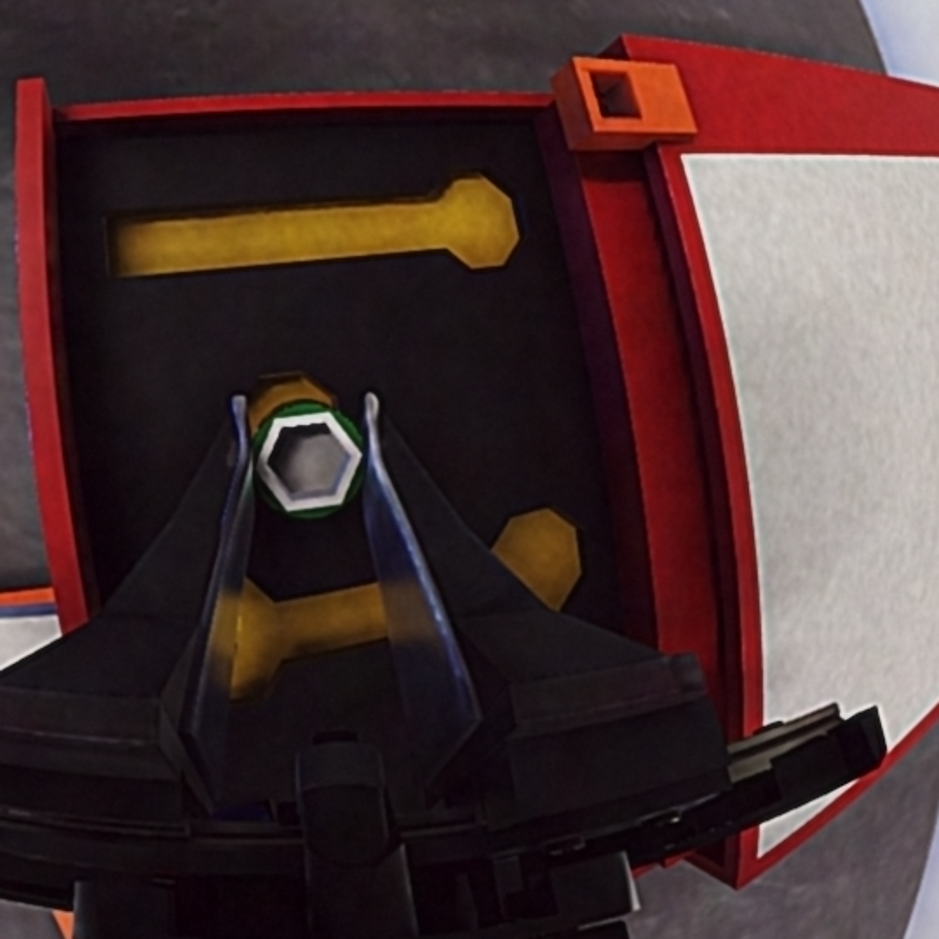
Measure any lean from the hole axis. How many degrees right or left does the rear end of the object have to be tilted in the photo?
9° right.
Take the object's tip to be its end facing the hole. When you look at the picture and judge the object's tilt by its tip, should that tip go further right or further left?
The tip should go further left.
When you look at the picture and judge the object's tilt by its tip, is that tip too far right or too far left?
The tip is too far right.
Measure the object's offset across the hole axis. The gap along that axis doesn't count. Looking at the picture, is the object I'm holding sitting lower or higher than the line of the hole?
lower
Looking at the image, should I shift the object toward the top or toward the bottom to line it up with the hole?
Shift it toward the top of the image.
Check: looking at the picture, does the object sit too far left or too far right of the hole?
Too far right
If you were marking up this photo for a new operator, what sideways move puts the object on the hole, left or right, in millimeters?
Left, 2.1 mm
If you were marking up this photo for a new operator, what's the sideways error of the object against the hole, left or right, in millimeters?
Right, 2.1 mm
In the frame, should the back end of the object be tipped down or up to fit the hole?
up
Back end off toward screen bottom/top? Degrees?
Toward screen bottom, 5°
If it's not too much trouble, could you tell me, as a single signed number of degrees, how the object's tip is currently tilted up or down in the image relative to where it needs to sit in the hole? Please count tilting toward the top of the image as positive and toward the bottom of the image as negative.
+5°
